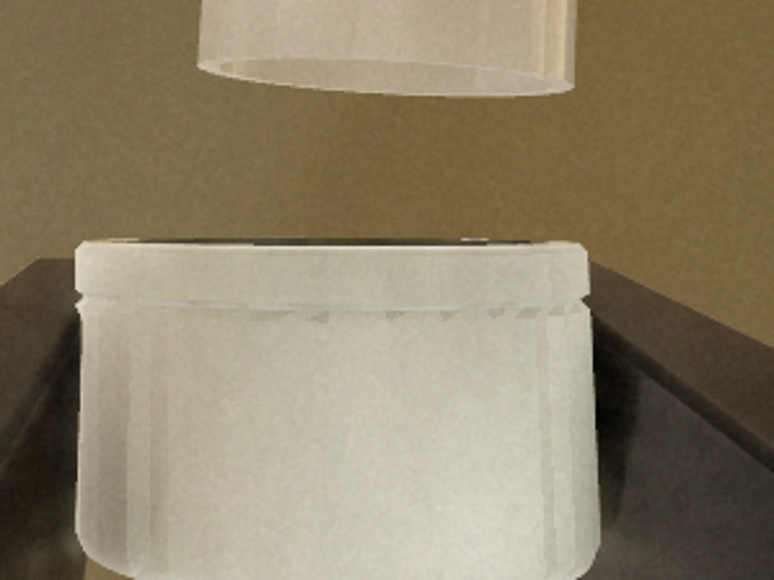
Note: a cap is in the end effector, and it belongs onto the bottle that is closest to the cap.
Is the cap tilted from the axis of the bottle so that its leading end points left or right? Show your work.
Leading end at (325, 241)
10 mm back along its center line: (328, 400)
If it were straight, that would be at (317, 400)
The difference has a component of 11.6 px right
At about 15.86 px/mm, that's 11.6 / 15.86 = 0.7 mm
Its rear end leans asin(0.7 / 10) = 4° that way, so its leading end points left
Answer: Left
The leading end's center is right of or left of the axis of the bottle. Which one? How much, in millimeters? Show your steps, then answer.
Leading end at (325, 241), bottle at (381, 78)
Gap along the axis ≈ 11.0 mm
Pushed straight on, it lands at (334, 72)
Its miss has a component of 47.2 px left
Scale that way ≈ 15.21 px/mm
Offset = 47.2 / 15.21 = 3.1 mm
Answer: Left, 3.1 mm
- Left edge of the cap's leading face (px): (79, 240)
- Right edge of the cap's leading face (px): (584, 242)
